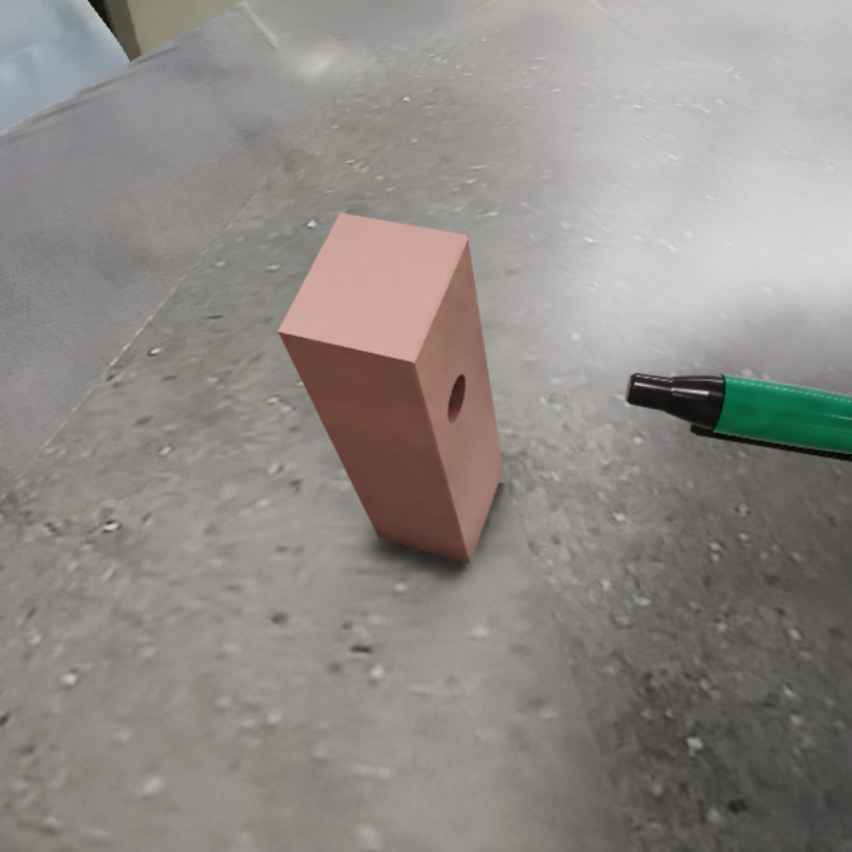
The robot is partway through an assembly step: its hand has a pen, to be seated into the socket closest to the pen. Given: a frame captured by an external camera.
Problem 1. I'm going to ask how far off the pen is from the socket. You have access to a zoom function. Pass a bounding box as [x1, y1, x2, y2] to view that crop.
[250, 60, 780, 590]
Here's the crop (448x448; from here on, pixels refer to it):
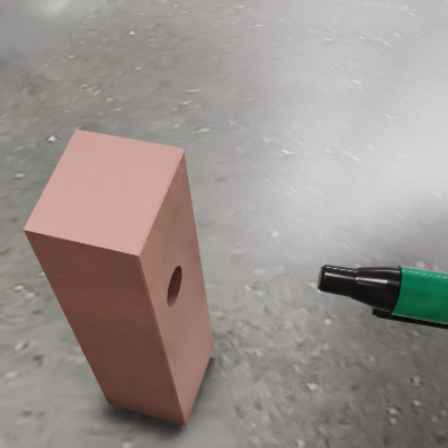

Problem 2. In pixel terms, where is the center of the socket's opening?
(174, 286)

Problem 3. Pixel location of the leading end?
(319, 277)

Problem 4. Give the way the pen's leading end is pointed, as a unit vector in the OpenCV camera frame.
[-0.98, -0.17, 0.09]

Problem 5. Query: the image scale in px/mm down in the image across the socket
4.0

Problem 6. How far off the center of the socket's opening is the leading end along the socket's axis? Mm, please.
33.4 mm

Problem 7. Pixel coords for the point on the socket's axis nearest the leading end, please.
(308, 318)

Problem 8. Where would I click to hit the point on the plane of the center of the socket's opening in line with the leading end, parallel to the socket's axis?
(186, 248)

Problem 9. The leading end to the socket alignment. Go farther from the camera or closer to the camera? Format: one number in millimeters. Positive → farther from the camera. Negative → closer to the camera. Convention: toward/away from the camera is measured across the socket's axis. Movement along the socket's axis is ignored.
-3.1

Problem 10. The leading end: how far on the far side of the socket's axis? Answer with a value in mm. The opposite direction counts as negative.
3.1

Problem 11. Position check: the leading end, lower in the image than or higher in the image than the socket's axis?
Higher

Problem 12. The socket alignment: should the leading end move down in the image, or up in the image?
Down

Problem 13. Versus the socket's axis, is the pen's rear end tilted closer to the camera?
No

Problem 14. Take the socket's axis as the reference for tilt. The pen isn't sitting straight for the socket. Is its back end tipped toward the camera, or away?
Away

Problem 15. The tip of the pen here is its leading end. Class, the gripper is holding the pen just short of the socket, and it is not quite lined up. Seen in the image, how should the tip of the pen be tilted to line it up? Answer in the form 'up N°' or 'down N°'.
up 3°

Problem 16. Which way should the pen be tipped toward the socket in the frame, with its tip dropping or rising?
rising
